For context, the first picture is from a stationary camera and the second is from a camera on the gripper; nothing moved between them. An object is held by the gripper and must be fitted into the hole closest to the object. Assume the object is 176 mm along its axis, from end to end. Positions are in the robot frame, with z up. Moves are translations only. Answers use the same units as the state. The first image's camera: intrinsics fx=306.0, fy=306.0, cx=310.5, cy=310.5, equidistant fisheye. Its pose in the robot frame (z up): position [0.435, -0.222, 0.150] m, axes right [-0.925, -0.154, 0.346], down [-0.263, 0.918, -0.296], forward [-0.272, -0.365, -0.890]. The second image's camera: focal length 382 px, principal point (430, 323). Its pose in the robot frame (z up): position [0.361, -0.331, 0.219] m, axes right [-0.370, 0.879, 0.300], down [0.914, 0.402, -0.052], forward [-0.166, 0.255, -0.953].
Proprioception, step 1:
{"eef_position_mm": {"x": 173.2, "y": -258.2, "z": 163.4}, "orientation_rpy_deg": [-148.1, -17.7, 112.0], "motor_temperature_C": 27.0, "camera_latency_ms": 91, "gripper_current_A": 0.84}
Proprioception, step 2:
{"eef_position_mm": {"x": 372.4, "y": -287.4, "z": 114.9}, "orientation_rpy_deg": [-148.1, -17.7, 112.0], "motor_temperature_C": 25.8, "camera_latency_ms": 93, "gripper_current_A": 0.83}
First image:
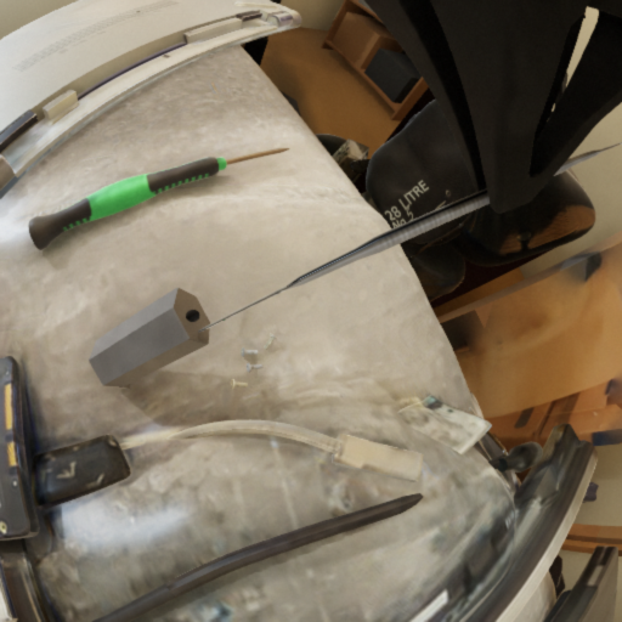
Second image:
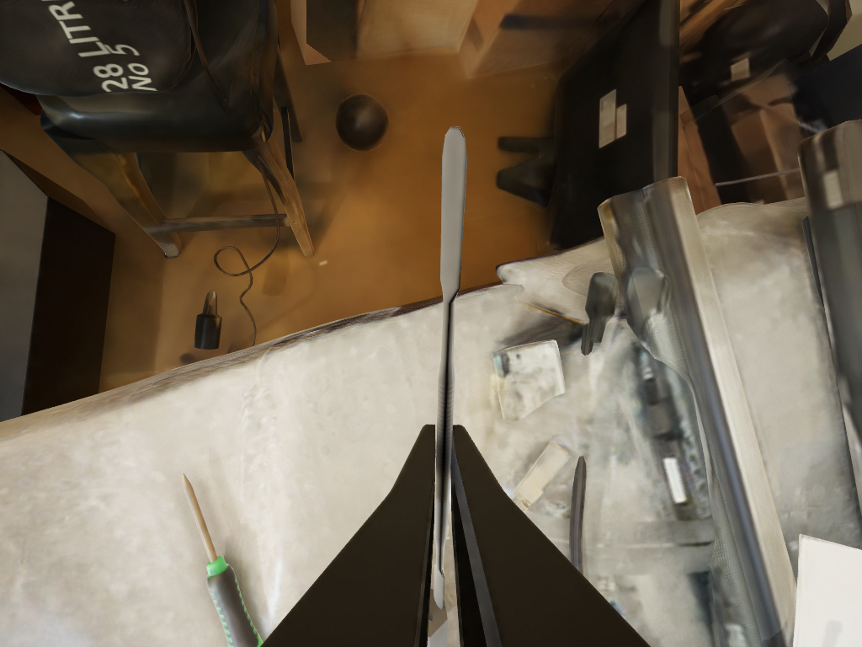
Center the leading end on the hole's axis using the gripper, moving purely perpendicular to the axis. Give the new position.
{"x": 375.1, "y": -291.9, "z": 114.3}

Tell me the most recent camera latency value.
93 ms

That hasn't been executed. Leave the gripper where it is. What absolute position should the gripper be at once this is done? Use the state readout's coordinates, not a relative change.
{"x": 372.4, "y": -287.4, "z": 114.9}
